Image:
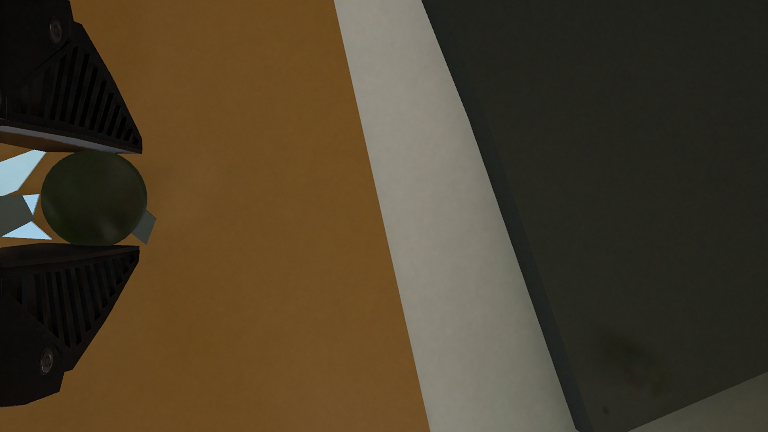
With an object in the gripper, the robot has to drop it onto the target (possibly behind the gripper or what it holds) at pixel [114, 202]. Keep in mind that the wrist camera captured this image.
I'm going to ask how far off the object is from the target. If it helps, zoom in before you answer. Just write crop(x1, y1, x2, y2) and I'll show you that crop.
crop(20, 70, 230, 280)
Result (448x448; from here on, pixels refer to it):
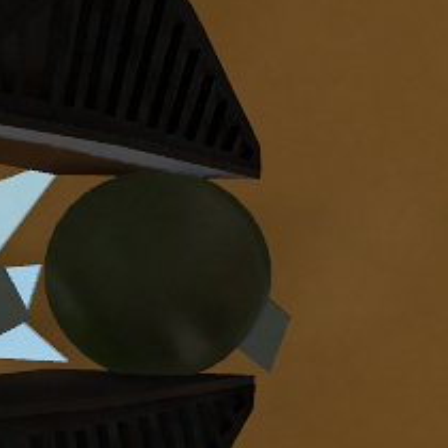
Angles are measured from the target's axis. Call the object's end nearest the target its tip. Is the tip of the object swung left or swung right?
It's swung right.
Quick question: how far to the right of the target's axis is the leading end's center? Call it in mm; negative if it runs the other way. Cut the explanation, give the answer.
-1
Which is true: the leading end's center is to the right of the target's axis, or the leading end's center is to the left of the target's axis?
Left
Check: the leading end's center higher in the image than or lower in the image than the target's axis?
Higher
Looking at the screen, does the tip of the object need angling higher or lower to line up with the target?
Lower
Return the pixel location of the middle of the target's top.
[201, 282]
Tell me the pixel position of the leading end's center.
[166, 271]
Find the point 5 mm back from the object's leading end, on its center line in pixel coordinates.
[157, 276]
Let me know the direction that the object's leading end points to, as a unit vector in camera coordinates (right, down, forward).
[-0.16, -0.13, 0.98]
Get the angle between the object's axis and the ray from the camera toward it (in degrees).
13°
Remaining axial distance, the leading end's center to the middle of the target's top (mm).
Can't tell exactly from nearly end-on: roughly 8 to 34 mm. A look from the side would settle it.
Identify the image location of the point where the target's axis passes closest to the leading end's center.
[172, 290]
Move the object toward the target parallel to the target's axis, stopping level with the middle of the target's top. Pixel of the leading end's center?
[195, 266]
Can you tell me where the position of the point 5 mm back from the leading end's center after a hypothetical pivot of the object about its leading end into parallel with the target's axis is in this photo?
[160, 272]
